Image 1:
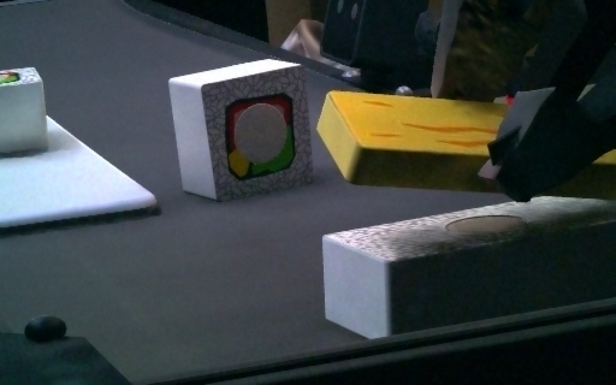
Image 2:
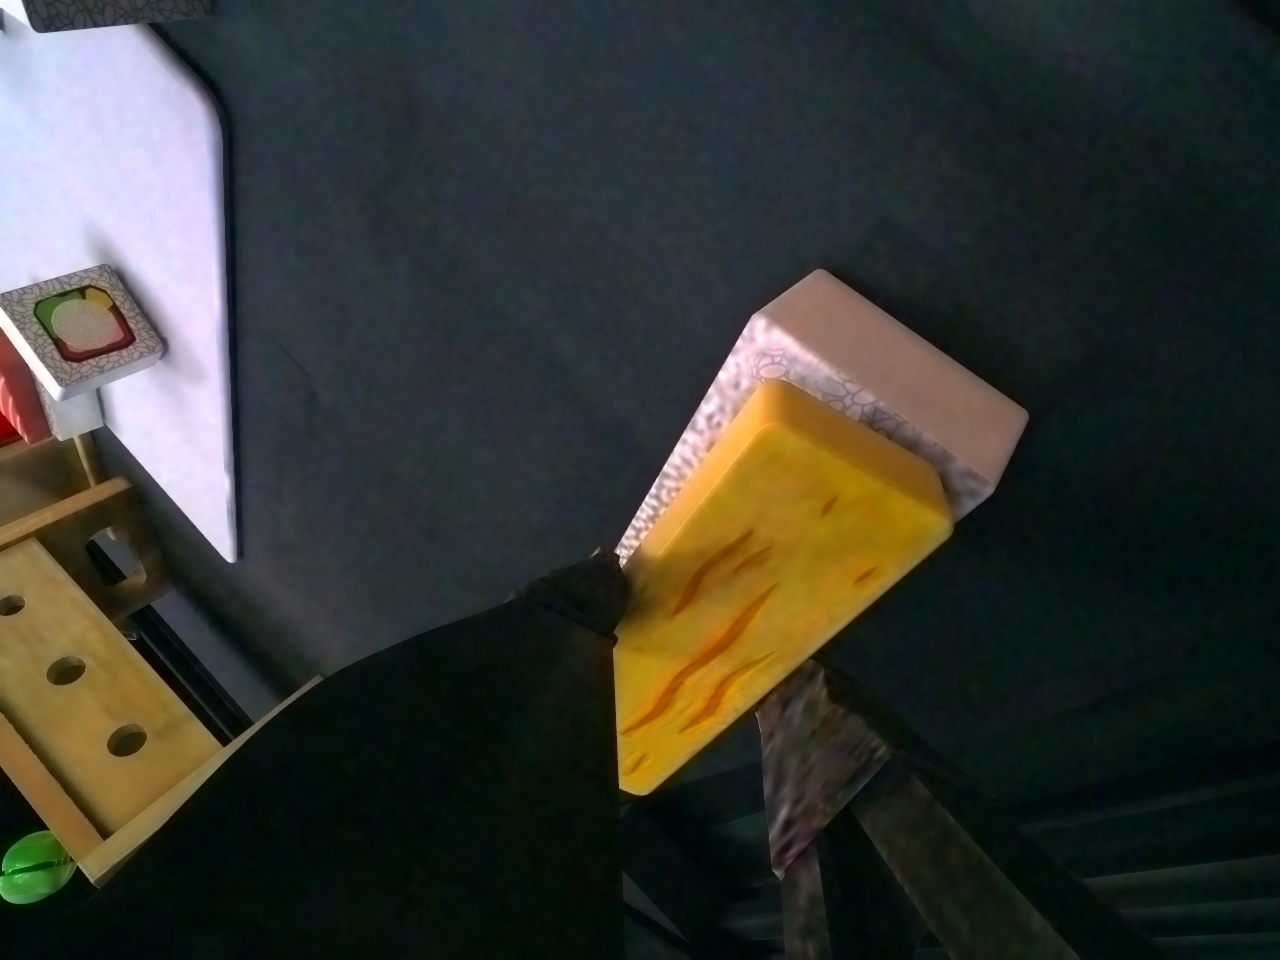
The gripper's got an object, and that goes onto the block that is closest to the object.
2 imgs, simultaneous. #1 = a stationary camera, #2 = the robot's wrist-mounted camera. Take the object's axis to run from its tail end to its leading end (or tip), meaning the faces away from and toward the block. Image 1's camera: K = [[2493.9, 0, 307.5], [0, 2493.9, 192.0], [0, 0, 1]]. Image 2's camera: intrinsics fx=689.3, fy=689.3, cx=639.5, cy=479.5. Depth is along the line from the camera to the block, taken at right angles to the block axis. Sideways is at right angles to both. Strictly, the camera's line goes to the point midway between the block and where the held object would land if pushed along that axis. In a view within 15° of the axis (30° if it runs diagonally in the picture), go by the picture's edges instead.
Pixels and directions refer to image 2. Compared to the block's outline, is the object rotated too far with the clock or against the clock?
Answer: with
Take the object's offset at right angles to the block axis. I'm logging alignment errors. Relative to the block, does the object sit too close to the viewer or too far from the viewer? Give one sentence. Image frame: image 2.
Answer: It sits too far from the viewer.
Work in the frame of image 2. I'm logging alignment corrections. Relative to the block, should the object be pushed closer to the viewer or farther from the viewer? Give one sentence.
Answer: It should be pushed closer to the viewer.
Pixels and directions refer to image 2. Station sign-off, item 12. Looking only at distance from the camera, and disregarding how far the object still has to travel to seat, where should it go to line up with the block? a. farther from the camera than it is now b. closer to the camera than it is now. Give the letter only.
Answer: b
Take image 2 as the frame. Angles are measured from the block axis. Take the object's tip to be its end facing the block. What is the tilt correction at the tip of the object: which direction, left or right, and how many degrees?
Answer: Right, 25°
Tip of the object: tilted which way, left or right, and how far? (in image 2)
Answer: 25° to the left
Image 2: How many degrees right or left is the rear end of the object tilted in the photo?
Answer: 25° right.
